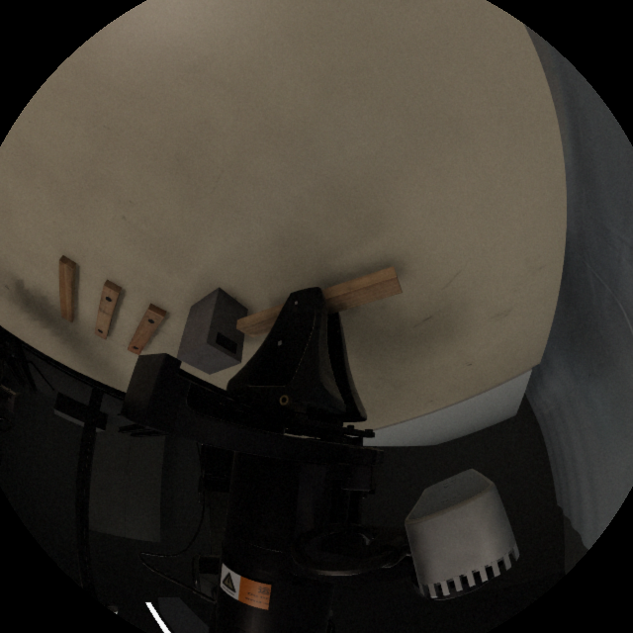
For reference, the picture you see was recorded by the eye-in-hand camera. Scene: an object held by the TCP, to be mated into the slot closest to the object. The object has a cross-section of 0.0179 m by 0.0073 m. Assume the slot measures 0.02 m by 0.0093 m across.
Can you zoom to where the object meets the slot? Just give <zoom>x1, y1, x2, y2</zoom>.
<zoom>210, 270, 310, 370</zoom>
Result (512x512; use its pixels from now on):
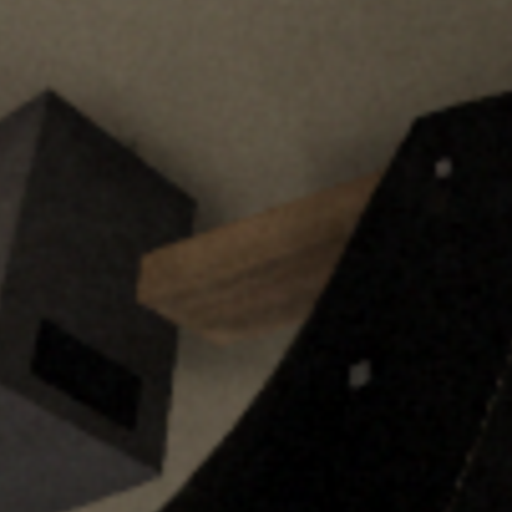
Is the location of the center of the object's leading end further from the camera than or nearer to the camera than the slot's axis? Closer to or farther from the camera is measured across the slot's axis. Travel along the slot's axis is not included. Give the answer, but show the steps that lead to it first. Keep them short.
Leading end at (181, 303), slot at (88, 376)
Gap along the axis ≈ 14.1 mm
Pushed straight in, it lands at (114, 335)
Its miss has a component of 40.7 px further from the camera
Scale that way ≈ 4.64 px/mm
Offset = 40.7 / 4.64 = 8.8 mm
=> Further
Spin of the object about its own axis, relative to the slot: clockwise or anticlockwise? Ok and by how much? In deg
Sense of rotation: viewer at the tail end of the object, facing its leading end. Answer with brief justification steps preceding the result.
Across its leading end, its midline runs from (179, 326) to (182, 280)
Matched to the slot, that would run from (177, 325) to (185, 281)
So it's rolled about 7° anticlockwise
=> Anticlockwise, 7°
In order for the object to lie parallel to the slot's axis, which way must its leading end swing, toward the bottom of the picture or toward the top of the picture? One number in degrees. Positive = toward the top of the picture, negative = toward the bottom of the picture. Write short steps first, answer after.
Leading end at (181, 303)
20 mm back along its center line: (294, 265)
If it were straight, that would be at (287, 252)
The difference has a component of 14.7 px toward the bottom of the picture
At about 7.58 px/mm, that's 14.7 / 7.58 = 1.9 mm
Its tail end leans asin(1.9 / 20) = 5° that way, so its leading end points toward the top of the picture
=> -5
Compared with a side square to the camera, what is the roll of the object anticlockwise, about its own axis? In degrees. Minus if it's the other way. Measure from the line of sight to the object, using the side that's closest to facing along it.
-34
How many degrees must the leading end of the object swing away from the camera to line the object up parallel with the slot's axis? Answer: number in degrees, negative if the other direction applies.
1
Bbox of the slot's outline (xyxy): [30, 316, 142, 433]
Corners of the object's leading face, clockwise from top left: (140, 254), (222, 304), (220, 349), (136, 302)
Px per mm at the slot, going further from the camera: 4.8
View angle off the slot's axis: 46°
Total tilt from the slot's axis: 6°
